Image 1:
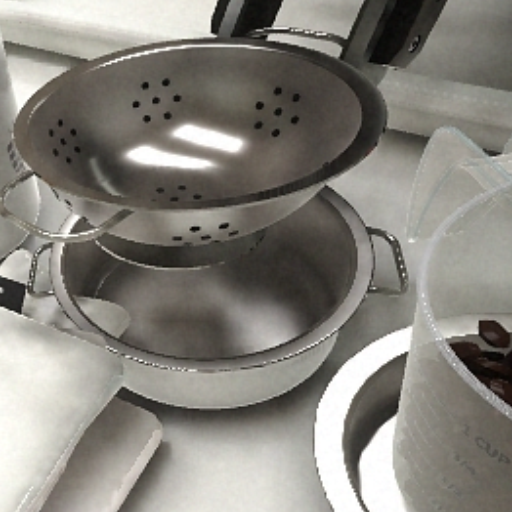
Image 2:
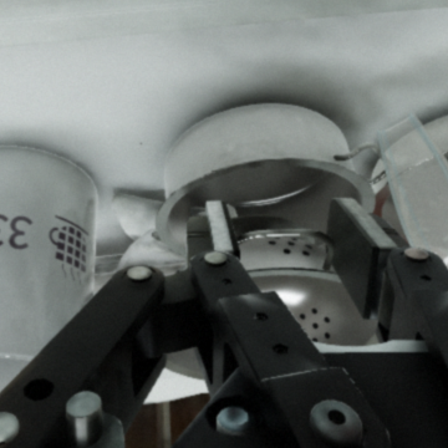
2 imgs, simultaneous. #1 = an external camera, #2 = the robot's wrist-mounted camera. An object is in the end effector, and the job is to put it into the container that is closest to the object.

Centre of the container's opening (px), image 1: [195, 250]
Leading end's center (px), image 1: [173, 216]
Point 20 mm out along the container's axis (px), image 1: [194, 210]
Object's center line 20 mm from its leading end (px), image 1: [176, 167]
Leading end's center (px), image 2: [251, 252]
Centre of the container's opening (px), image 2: [262, 222]
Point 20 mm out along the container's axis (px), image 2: [268, 261]
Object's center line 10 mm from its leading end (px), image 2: [253, 271]
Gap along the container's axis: 14.6 mm
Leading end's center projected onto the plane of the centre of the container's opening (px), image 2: [247, 224]
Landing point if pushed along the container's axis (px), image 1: [174, 244]
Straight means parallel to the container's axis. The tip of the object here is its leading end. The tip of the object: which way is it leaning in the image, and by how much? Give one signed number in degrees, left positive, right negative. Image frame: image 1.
4.3°
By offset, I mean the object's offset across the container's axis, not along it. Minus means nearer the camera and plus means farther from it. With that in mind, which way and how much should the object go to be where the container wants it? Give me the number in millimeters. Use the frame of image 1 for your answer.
-3.3 mm
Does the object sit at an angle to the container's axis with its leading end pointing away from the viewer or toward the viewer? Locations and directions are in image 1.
Toward
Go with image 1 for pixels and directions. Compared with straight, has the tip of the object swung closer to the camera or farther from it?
closer
